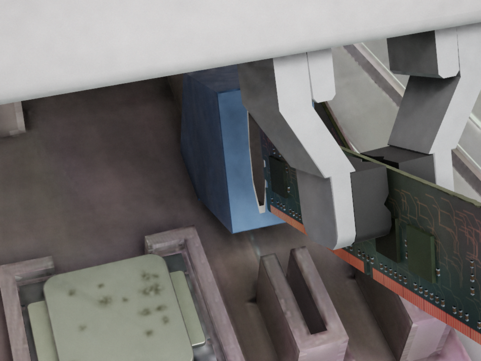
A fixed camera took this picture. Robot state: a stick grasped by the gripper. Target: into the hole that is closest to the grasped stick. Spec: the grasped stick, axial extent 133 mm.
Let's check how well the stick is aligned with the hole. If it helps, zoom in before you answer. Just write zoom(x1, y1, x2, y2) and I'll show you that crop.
zoom(180, 40, 460, 320)
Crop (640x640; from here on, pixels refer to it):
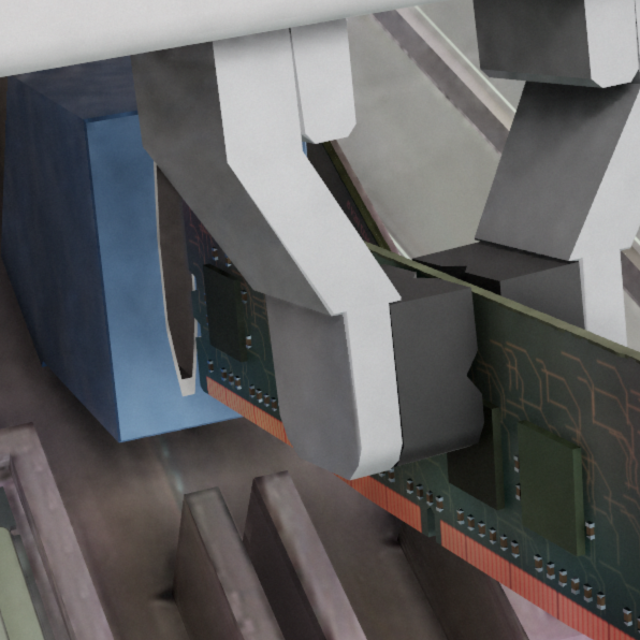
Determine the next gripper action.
Tilt the stick's tail end 5° to the left, pivoting on its leading end. Move the stick 0.5 mm to the left. Then slide it straight in.
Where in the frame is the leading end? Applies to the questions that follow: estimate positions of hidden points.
[194, 281]
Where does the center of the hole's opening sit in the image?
[177, 270]
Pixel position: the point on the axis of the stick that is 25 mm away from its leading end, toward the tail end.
[277, 324]
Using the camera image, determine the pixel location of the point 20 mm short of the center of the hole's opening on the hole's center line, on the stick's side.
[227, 307]
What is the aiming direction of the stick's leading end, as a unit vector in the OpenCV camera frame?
[-0.39, -0.23, 0.89]
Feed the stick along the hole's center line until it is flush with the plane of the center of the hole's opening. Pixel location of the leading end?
[180, 271]
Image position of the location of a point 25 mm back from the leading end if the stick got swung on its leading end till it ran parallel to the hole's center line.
[260, 330]
